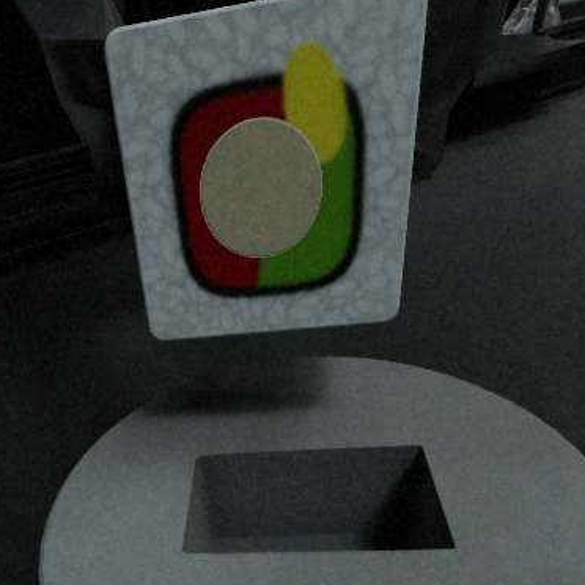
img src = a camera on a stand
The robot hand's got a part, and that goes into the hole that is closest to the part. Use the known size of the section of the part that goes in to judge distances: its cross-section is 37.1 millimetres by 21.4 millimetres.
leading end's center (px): x=270, y=315
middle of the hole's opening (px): x=309, y=495
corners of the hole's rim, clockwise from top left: x=196, y=454, x=421, y=444, x=456, y=549, x=181, y=553
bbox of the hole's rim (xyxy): [181, 444, 456, 553]
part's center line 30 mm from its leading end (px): x=259, y=91
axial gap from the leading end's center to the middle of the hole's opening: 18.9 mm
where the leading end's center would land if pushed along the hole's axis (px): x=275, y=409
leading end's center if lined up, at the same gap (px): x=309, y=394

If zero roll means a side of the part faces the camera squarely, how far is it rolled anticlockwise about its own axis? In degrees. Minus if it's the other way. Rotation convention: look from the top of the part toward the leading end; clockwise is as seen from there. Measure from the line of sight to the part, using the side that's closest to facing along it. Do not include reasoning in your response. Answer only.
-1

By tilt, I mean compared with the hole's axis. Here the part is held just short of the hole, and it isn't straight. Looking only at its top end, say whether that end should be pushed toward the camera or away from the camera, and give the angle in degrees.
Toward the camera, 11°

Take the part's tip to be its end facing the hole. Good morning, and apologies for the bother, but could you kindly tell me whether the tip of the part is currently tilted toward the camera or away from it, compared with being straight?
Toward

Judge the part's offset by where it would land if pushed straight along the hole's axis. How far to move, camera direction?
23.7 mm toward the camera.

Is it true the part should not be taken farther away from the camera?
Yes
